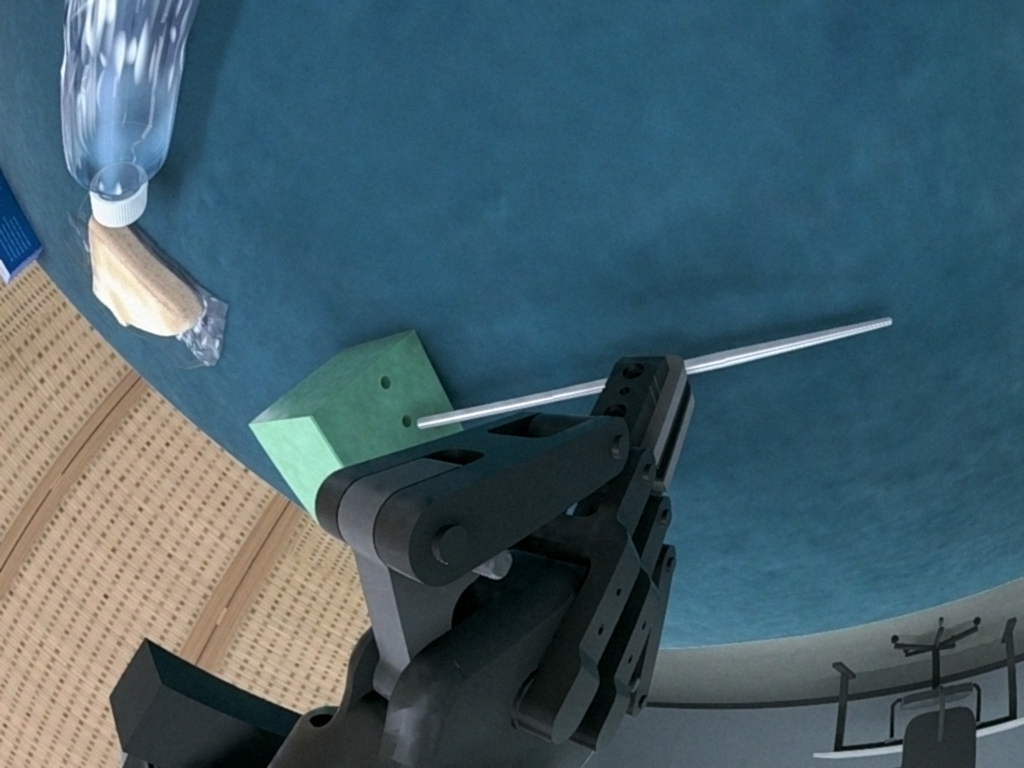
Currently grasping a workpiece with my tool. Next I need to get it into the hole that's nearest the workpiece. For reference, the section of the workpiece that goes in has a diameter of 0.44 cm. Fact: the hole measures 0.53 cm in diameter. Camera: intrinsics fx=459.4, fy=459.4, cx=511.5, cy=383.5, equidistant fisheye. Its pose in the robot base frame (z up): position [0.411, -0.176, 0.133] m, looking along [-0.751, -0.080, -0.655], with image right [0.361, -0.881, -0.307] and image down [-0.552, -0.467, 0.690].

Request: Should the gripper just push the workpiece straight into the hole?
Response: Not yet. Tilt the workpiece's tail end 5° down in the image and 6° closer to the camera, pivoting on its leading end. Move the workpiece 1.5 mm up in the image. Then slide it straight in.

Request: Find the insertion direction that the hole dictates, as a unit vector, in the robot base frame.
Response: [-0.76, 0.65, 0.00]

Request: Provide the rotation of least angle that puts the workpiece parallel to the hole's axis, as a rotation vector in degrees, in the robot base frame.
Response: [-5, -6, 1]
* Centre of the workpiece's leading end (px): (419, 423)
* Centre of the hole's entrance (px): (406, 421)
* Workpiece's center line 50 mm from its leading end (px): (530, 400)
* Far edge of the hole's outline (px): (411, 420)
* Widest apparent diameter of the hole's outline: 13 px
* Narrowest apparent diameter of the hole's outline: 9 px
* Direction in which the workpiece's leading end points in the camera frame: [-0.88, 0.20, 0.42]
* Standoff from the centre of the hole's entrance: 6.8 mm
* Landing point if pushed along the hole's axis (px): (407, 424)
